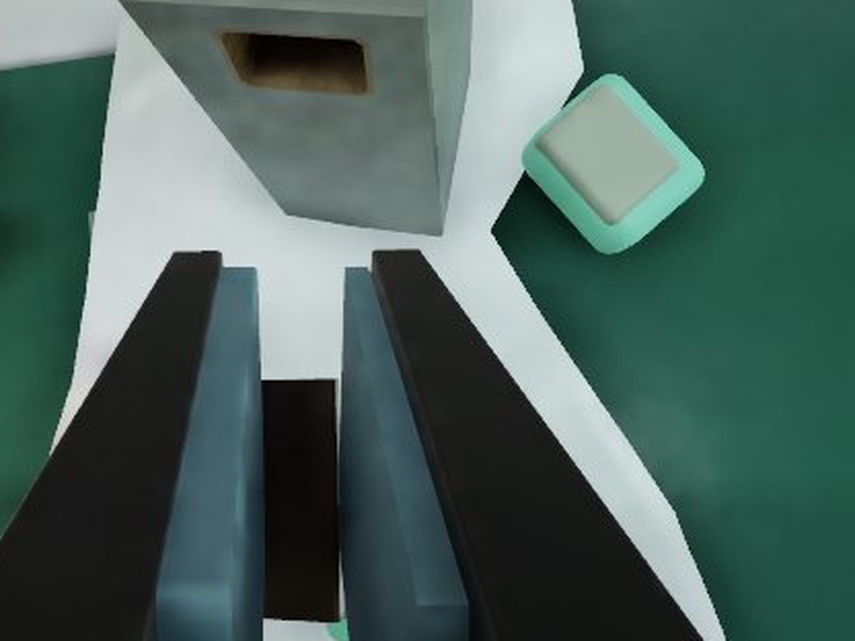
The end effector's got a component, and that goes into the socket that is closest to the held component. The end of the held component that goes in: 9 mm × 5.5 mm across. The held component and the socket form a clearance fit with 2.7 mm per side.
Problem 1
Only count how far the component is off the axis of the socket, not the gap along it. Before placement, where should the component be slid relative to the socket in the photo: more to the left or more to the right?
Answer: It should be slid more to the left.
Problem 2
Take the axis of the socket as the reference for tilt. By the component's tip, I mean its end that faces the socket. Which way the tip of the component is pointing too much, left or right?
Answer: It points too much to the left.
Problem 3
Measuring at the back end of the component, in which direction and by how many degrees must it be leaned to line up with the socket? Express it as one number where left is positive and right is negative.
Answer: +11°
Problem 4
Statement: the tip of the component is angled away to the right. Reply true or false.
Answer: false
